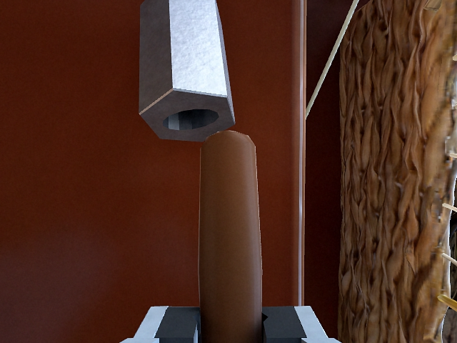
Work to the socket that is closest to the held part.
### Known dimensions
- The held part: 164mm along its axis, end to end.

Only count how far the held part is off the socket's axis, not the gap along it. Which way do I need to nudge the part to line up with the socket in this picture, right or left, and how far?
Left, 11.2 mm
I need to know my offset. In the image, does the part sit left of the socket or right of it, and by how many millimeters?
Right of it, 11.2 mm
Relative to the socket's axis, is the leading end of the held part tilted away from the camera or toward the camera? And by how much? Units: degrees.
15.8° toward
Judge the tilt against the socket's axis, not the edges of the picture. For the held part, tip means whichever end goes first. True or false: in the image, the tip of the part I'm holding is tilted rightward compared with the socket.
True
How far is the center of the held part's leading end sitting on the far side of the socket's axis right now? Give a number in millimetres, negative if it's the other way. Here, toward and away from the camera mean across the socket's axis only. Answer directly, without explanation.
-5.1
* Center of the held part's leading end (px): x=227, y=134
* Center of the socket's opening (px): x=190, y=120
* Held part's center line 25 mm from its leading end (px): x=228, y=218
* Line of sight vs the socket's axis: 56.8°
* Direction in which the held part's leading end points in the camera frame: [-0.02, -0.99, 0.12]
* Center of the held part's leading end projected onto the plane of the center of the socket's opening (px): x=223, y=108
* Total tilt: 16.5°
